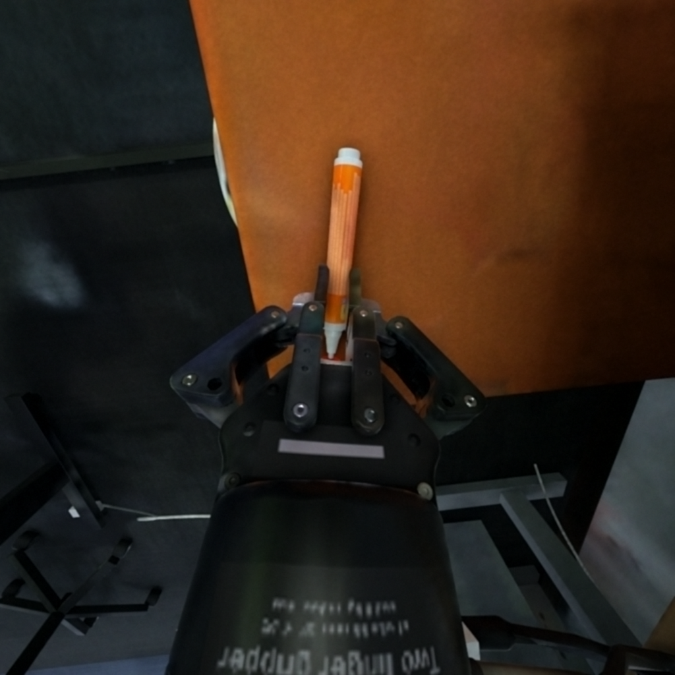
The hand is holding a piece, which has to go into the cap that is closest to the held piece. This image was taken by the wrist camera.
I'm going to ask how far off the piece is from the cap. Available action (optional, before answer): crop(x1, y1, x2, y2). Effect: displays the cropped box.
crop(270, 300, 370, 400)
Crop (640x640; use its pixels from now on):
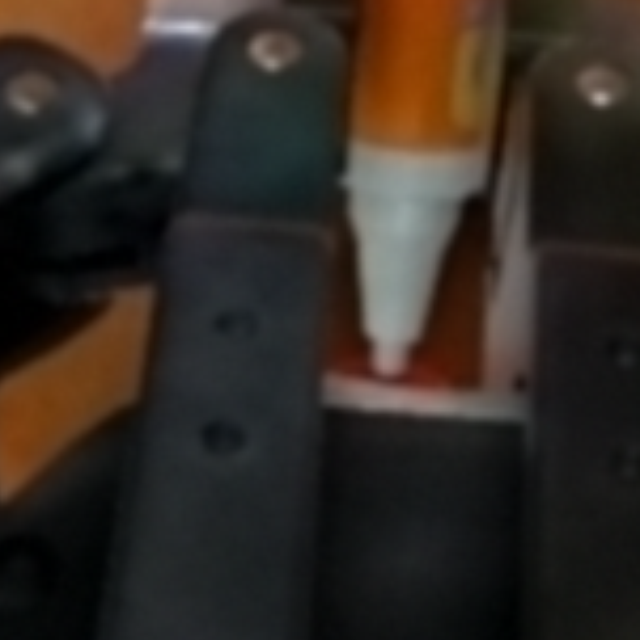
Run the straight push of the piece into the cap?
Yes. It's lined up and straight, so push it straight in.
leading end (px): (389, 372)
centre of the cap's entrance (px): (388, 386)
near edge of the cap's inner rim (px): (385, 410)
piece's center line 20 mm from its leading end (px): (404, 209)
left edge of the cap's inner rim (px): (333, 381)
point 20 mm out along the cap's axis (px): (404, 226)
